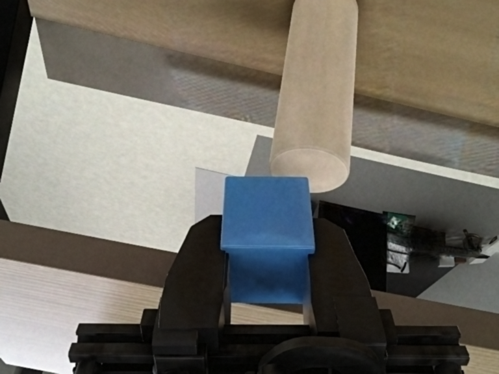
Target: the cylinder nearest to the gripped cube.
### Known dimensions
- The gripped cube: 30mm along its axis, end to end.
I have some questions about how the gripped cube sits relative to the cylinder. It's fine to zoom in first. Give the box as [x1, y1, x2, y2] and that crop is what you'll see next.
[110, 10, 420, 320]
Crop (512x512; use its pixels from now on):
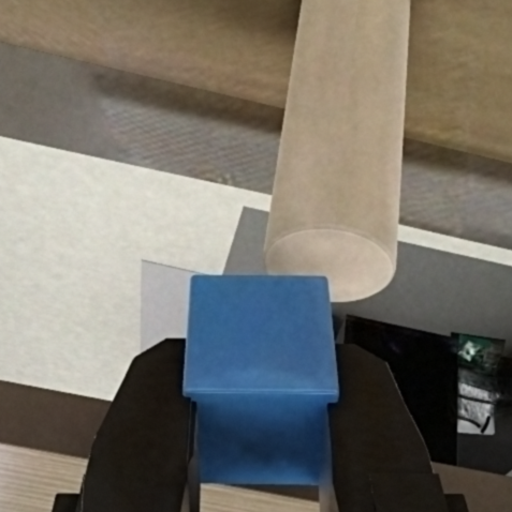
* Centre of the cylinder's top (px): [328, 268]
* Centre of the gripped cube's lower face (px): [257, 324]
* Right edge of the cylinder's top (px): [395, 276]
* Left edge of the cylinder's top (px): [262, 260]
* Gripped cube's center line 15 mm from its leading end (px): [258, 379]
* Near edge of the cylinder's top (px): [335, 228]
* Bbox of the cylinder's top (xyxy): [262, 227, 395, 303]
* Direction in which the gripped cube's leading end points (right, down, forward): [0.01, -0.69, 0.72]
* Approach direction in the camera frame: [0.14, -0.83, 0.53]
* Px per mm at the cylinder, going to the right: 4.5
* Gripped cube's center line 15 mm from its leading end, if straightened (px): [247, 388]
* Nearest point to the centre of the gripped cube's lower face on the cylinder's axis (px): [320, 346]
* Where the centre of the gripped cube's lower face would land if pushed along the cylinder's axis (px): [269, 245]
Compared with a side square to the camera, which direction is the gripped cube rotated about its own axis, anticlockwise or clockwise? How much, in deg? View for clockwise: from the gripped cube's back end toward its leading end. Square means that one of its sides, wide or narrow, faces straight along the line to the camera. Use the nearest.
2° clockwise
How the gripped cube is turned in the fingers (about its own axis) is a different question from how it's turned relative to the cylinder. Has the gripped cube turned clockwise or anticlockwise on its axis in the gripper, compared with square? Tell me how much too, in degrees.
0°
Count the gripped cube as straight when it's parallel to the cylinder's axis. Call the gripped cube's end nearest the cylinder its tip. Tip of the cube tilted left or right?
Left
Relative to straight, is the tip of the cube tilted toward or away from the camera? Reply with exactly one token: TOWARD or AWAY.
AWAY
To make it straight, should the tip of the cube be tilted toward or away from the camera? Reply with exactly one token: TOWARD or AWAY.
TOWARD
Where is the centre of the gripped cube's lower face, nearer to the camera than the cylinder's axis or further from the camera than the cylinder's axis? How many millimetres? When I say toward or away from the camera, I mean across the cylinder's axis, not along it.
5.8 mm nearer
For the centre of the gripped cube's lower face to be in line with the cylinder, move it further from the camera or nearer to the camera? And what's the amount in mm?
5.8 mm further
